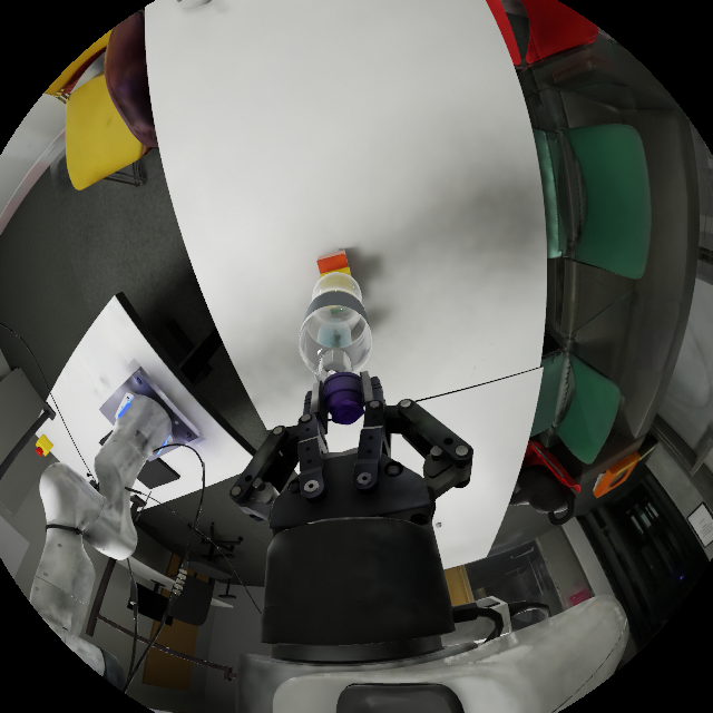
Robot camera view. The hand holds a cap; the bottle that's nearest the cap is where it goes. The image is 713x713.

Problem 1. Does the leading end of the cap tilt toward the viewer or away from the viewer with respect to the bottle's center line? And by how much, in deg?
toward, 11 deg
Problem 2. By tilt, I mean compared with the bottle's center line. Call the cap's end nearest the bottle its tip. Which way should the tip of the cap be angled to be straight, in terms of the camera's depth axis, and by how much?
Away from the camera, 11°
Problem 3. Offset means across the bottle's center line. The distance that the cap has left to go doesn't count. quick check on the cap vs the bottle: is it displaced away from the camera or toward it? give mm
away from the camera, 2 mm
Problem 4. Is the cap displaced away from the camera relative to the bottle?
Yes
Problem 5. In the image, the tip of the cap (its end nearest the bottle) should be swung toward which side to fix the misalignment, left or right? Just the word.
right
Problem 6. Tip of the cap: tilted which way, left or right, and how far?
3° to the left
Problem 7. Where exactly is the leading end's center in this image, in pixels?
[343, 386]
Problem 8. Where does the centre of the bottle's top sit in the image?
[334, 375]
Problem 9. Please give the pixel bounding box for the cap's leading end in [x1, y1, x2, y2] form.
[322, 371, 364, 400]
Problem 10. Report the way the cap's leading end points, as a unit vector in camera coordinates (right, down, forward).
[-0.10, -0.64, 0.76]
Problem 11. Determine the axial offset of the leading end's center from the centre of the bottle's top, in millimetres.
13 mm
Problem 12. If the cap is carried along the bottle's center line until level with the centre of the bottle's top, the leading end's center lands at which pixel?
[343, 377]
